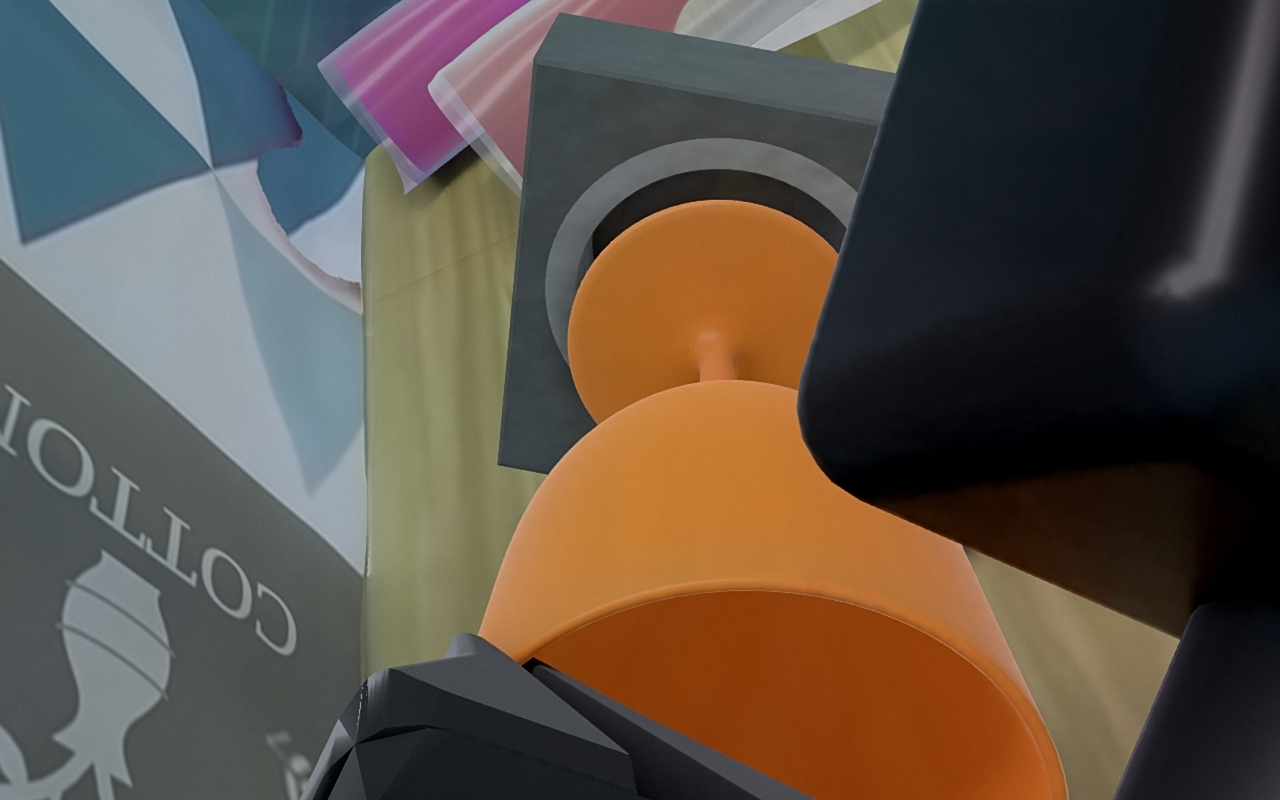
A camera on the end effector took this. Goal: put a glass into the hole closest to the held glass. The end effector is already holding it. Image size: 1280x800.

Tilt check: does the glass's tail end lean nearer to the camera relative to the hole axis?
Yes
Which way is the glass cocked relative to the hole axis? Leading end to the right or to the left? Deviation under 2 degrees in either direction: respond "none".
Left
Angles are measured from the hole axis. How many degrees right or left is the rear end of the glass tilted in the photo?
4° right.
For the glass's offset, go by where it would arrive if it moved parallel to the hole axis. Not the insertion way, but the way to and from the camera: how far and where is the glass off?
3.1 mm too far from the camera
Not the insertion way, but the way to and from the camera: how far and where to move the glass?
3.1 mm closer to the camera
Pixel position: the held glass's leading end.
[717, 344]
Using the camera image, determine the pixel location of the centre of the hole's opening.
[721, 306]
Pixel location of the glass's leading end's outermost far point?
[700, 474]
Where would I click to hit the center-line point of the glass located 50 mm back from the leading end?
[721, 434]
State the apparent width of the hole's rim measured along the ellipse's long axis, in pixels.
298 px
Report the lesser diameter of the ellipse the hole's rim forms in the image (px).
256 px
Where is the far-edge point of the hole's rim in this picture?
[705, 425]
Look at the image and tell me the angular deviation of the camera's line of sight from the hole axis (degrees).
31 degrees
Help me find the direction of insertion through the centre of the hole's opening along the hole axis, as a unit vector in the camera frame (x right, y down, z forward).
[0.13, -0.57, 0.81]
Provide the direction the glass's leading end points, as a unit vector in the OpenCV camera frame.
[0.04, -0.43, 0.90]
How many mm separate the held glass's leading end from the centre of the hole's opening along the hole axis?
13.3 mm
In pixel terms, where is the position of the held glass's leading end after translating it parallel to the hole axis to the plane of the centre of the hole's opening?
[720, 317]
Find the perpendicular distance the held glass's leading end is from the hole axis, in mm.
3.1 mm
